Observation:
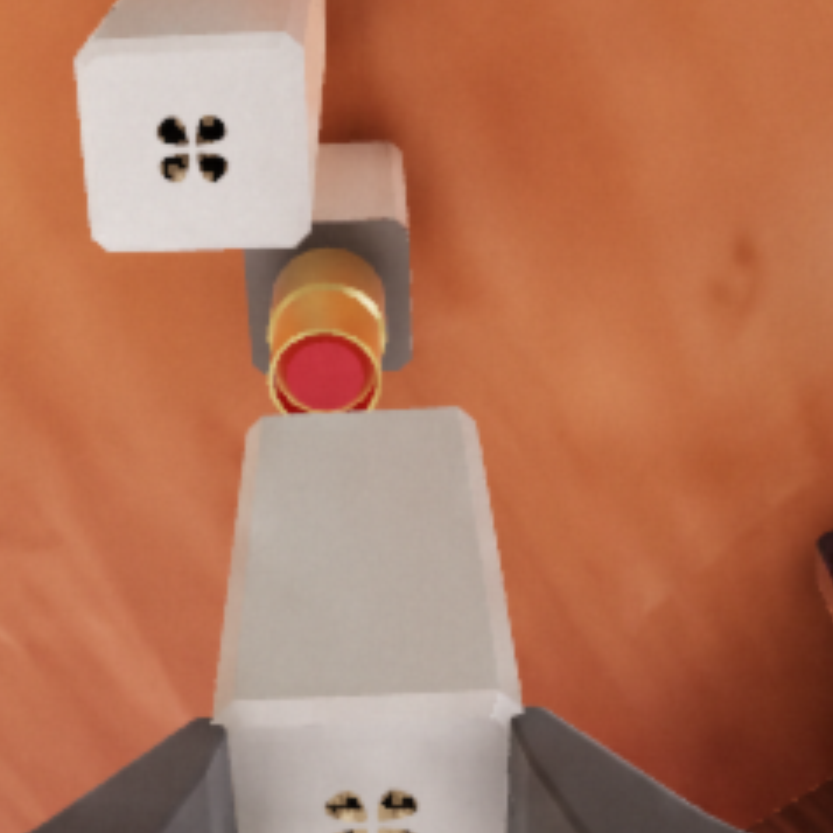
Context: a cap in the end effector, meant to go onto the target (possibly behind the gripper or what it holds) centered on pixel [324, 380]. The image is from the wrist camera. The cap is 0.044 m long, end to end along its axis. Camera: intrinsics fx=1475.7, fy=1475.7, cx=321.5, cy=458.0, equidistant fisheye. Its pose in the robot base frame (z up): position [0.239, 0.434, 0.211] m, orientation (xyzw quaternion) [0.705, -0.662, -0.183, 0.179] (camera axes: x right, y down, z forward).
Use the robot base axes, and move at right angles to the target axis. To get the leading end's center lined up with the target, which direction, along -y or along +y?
+y
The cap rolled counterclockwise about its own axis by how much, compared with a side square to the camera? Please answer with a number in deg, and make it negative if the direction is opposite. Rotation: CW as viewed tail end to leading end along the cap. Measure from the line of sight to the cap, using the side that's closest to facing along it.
1
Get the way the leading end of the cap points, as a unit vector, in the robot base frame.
[-0.02, 0.01, -1.00]
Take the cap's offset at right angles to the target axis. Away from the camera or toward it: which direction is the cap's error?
Toward the camera.
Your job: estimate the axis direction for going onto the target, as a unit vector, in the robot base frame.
[0.00, 0.00, -1.00]
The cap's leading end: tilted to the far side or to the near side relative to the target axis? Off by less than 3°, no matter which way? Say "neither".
neither
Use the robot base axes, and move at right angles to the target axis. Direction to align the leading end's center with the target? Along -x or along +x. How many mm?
-x, 2.6 mm
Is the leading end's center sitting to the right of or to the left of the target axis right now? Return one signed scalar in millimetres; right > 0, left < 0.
4.5
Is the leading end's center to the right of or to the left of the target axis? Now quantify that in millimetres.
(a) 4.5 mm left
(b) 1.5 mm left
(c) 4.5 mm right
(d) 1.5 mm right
c
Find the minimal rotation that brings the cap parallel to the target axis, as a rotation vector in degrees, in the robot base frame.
[0, -1, 0]
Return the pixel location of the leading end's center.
(365, 510)
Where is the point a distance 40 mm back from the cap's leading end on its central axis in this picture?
(371, 789)
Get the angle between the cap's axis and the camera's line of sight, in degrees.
31°
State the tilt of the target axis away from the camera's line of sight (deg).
27°
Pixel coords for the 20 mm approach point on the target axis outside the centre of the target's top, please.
(321, 467)
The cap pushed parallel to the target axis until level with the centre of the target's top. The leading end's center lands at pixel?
(364, 363)
